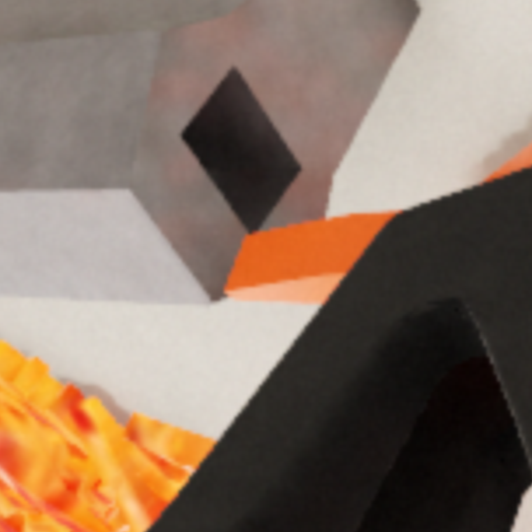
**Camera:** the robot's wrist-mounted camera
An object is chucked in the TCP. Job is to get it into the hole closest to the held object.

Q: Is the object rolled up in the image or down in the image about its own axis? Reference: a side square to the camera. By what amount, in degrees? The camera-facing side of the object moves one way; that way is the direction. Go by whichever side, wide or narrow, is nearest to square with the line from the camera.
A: 28.6 degrees up
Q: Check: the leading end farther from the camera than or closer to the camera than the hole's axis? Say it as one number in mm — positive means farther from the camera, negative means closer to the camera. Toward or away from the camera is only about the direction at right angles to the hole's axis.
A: -6
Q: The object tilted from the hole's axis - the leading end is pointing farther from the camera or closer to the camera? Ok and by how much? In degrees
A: 0.3 degrees closer
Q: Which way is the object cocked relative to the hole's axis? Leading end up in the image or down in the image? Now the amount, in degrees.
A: 0.4 degrees down
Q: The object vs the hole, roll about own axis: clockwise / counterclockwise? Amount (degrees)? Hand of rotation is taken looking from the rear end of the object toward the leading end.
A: 15.1 degrees counterclockwise
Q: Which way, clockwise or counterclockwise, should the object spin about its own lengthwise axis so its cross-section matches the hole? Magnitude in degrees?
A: 15.1 degrees clockwise
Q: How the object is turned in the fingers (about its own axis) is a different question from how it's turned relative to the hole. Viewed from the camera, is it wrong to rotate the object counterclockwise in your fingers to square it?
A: Yes
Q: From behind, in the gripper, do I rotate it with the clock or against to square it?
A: with
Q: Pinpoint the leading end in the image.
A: (239, 266)
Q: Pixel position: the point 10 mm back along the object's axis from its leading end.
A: (327, 268)
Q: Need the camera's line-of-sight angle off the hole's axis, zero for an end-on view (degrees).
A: 44.8
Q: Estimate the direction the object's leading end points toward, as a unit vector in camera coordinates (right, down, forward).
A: [-0.76, -0.03, 0.65]
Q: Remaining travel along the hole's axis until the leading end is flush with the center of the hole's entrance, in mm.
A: 6 mm
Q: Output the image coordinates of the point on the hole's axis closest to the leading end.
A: (290, 150)
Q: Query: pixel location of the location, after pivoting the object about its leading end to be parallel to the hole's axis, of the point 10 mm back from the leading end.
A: (327, 269)
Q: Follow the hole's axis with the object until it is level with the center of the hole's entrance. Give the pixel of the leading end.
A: (191, 265)
